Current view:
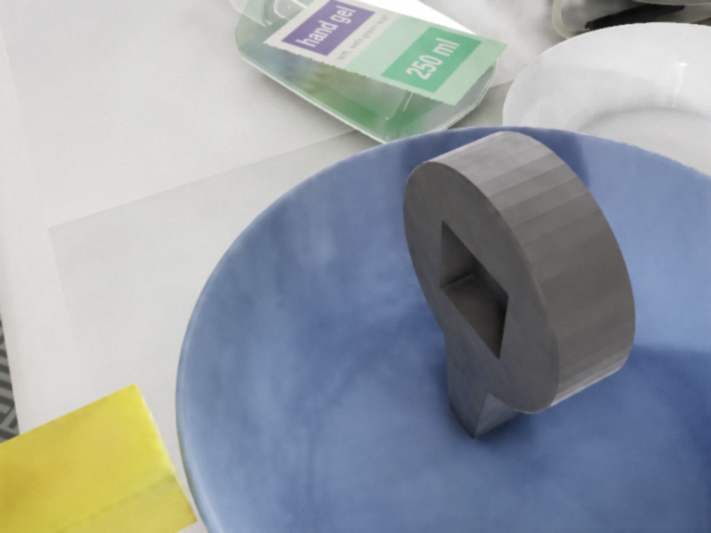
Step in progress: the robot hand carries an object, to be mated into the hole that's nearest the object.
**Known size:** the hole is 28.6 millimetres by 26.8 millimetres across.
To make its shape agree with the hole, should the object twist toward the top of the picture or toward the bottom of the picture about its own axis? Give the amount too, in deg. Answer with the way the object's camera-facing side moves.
1° up
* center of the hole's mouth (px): (470, 290)
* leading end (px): (167, 452)
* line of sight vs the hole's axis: 67°
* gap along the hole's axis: 83.0 mm
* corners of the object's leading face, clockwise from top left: (135, 381), (161, 432), (198, 522), (174, 476)

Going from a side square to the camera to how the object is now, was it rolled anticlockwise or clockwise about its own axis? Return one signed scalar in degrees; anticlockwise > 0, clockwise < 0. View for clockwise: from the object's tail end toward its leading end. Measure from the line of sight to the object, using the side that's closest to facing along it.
31
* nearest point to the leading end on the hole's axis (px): (160, 437)
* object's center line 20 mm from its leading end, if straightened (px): (80, 494)
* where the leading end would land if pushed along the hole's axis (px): (477, 303)
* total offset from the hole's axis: 3.7 mm
